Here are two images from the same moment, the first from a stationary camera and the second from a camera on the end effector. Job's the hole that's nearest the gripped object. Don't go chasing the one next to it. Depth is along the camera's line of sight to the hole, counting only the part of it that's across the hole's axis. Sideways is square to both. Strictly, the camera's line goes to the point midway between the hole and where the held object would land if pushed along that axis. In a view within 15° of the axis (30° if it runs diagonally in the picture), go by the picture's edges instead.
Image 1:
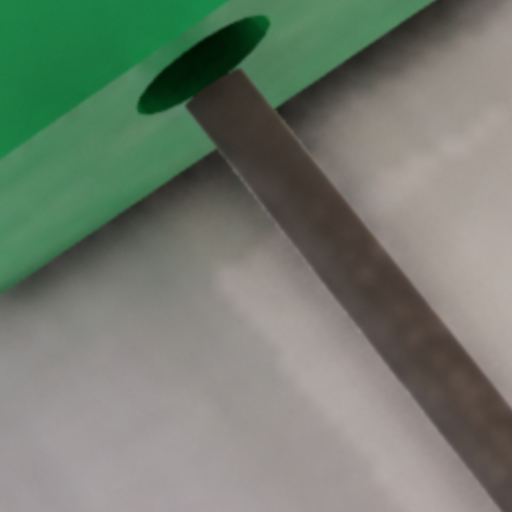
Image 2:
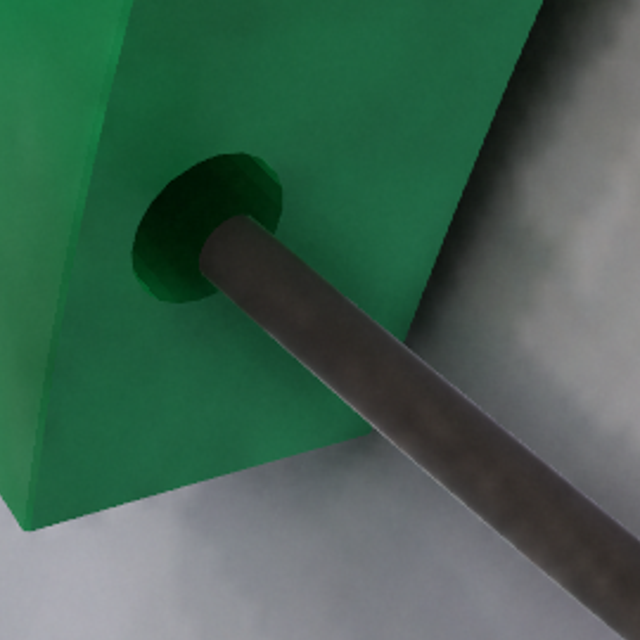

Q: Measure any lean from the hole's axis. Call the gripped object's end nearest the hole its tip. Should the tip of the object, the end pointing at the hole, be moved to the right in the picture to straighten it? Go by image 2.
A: Yes

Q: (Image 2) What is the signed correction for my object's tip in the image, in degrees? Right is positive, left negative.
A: 5°

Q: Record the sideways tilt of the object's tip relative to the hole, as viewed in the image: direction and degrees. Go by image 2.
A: Left, 5°

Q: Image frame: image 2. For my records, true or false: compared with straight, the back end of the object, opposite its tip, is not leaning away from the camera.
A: False

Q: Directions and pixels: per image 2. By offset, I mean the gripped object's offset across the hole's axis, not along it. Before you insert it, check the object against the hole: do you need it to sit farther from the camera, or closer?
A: Closer

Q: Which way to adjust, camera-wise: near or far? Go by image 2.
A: Near.

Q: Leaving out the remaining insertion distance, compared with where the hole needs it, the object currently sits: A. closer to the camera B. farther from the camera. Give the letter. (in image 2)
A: B
